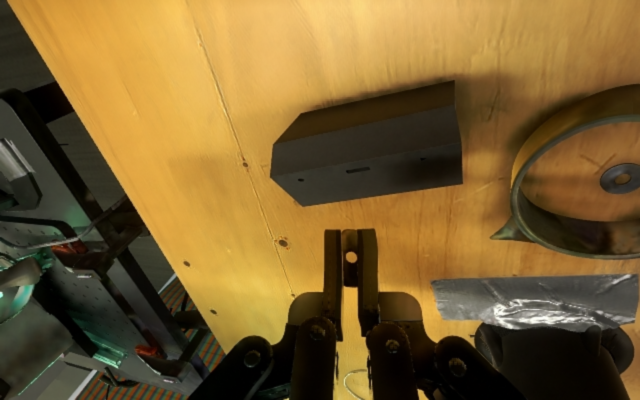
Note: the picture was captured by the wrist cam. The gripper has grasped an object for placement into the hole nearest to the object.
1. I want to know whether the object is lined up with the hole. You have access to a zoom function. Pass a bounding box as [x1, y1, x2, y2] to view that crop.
[260, 150, 440, 330]
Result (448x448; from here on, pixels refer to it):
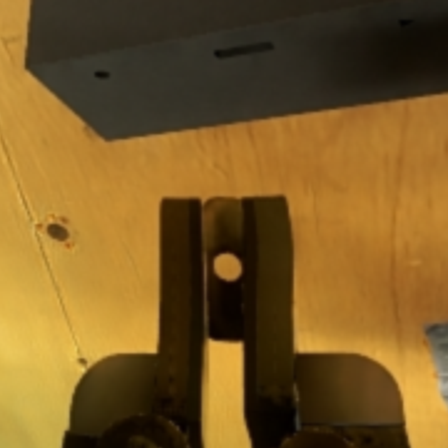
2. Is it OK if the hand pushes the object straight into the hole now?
Not yet. Swing the object's rear end 6 degrees away from the viewer, pivoting on its leading end. Twist it 27 degrees anticlockwise, as seen from its rear end. Shift the object 3.8 mm to the right and 0.7 mm away from the viewer. Then push it straight in.
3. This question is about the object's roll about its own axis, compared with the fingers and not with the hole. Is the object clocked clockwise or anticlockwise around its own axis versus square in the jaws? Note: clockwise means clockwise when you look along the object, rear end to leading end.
clockwise
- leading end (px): [226, 198]
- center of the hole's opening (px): [243, 50]
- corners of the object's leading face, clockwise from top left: [204, 194], [251, 197], [249, 202], [202, 198]
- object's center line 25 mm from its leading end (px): [228, 336]
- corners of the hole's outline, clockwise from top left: [212, 51], [270, 41], [275, 49], [218, 59]
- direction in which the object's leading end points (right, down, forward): [0.04, -0.86, 0.51]
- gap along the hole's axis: 30.5 mm
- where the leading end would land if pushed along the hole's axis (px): [224, 49]
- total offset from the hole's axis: 3.9 mm
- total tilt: 6 degrees
